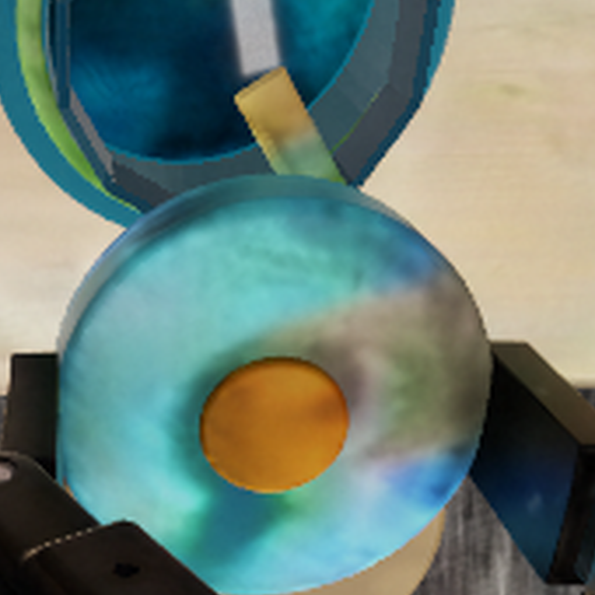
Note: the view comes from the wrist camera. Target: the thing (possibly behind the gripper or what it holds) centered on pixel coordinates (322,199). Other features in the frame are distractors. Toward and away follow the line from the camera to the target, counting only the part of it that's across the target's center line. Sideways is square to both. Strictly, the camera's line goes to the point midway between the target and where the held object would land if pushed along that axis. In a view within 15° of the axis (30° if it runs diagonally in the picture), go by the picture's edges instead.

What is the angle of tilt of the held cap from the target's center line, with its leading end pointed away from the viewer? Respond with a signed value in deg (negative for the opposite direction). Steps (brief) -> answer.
If it were straight, the held cap would be seen about 30° from end-on
It's seen about 25° from end-on
Its back end leans 30 - 25 = 5° toward the viewer, so its leading end points away from the viewer
=> 5
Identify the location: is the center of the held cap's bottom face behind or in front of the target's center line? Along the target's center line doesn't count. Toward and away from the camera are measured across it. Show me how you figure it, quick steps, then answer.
Leading end at (255, 379), target at (322, 199)
Gap along the axis ≈ 17.2 mm
Pushed straight on, it lands at (241, 335)
Its miss has a component of 87.9 px away from the viewer
Scale that way ≈ 5.16 px/mm
Offset = 87.9 / 5.16 = 17.0 mm
=> Behind
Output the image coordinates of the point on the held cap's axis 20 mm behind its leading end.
(277, 430)
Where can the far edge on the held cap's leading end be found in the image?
(330, 533)
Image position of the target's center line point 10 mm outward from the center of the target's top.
(335, 219)
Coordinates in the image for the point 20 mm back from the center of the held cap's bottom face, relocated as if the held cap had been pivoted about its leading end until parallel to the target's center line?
(274, 441)
